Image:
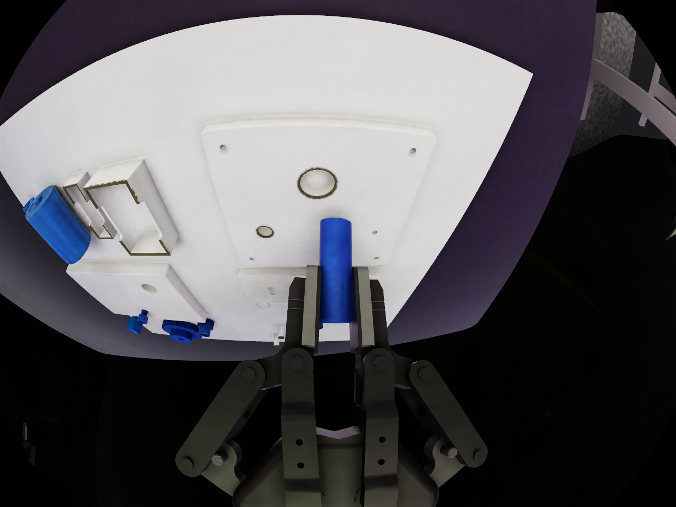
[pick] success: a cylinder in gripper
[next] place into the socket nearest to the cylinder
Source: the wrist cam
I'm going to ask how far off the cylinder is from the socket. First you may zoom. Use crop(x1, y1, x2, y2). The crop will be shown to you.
crop(240, 120, 490, 370)
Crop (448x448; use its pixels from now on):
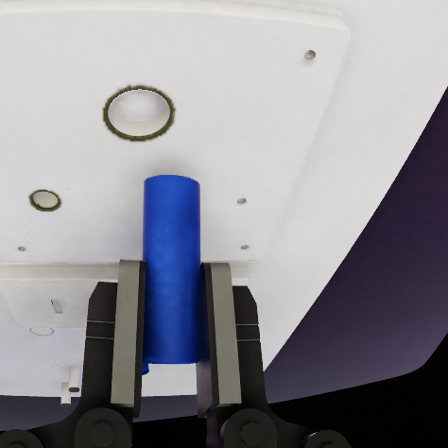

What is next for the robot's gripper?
Swing the cylinder's tail end 4 degrees right and 26 degrees towards the camera, pivoting on its leading end. Shift the cylinder 8 mm left and 10 mm towards the camera. Then push it straight in.
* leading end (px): [172, 181]
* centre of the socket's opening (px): [139, 115]
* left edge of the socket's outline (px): [107, 117]
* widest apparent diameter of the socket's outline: 62 px
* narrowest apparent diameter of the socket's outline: 48 px
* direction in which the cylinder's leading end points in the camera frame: [0.01, -0.98, 0.18]
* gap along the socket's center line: 17 mm
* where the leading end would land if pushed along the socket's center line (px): [168, 139]
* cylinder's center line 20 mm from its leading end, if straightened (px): [177, 240]
